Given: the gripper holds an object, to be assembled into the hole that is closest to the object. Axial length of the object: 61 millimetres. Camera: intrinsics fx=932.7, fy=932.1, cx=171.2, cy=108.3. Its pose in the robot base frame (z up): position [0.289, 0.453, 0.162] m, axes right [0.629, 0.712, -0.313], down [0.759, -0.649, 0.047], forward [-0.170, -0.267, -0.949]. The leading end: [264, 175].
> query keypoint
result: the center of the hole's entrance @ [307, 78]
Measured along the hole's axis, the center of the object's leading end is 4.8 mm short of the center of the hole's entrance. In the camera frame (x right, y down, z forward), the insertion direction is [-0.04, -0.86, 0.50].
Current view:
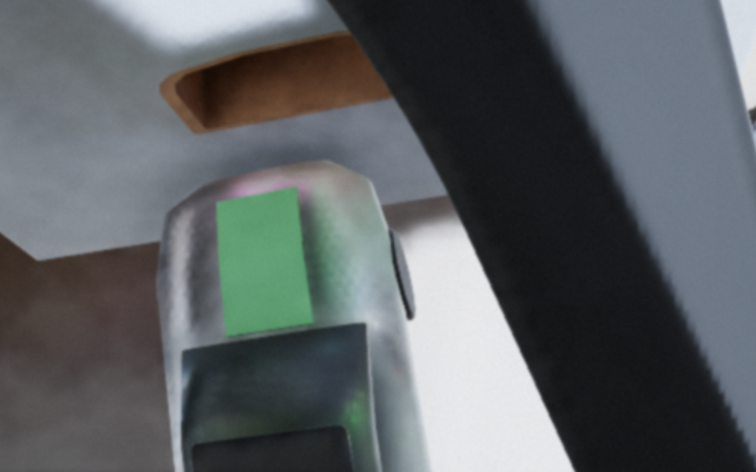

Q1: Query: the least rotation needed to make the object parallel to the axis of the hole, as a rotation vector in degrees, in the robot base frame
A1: [-1, -4, -1]
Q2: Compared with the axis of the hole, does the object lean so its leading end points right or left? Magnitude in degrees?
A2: 2° left
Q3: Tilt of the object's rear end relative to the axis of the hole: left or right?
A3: right
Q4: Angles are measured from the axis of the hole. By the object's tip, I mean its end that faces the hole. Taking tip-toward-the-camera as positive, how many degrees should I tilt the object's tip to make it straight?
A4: -3 degrees
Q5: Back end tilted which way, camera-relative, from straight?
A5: Away from the camera.
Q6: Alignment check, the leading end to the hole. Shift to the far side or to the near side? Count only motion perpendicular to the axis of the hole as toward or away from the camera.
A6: near side
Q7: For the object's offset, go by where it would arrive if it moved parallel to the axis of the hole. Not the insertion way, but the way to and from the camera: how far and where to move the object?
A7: 11.0 mm closer to the camera
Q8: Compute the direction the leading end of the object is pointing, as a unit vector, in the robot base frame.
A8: [-0.80, 0.40, -0.45]
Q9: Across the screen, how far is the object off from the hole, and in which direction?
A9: 5.4 mm to the left
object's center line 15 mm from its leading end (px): [283, 315]
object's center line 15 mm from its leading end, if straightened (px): [277, 313]
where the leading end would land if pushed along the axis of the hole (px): [260, 136]
